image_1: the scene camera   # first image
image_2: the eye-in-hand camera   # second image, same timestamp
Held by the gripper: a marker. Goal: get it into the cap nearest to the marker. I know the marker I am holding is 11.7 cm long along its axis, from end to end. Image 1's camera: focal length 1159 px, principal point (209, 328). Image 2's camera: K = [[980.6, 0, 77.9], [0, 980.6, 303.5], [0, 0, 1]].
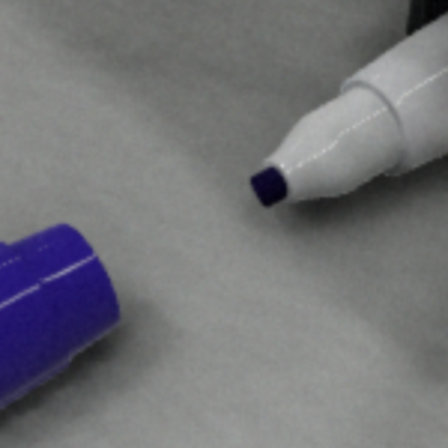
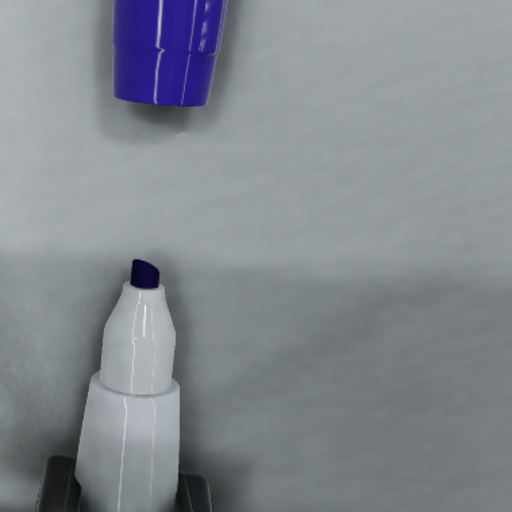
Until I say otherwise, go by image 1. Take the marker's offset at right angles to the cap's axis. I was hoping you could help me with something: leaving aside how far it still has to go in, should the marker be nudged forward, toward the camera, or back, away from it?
forward

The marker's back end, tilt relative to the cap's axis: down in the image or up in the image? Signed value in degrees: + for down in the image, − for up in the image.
-1
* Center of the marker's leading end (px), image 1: (252, 196)
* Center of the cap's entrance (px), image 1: (88, 274)
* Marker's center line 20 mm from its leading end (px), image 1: (366, 131)
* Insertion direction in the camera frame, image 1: [-0.81, 0.47, -0.35]
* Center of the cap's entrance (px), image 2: (159, 100)
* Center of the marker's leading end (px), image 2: (143, 258)
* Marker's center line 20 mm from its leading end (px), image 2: (132, 373)
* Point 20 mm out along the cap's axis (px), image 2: (147, 227)
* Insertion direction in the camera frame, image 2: [0.08, -0.95, -0.29]
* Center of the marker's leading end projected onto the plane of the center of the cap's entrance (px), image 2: (159, 99)
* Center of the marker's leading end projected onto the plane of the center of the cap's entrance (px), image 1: (90, 284)

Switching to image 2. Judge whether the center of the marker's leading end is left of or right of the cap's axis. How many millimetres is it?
0 mm
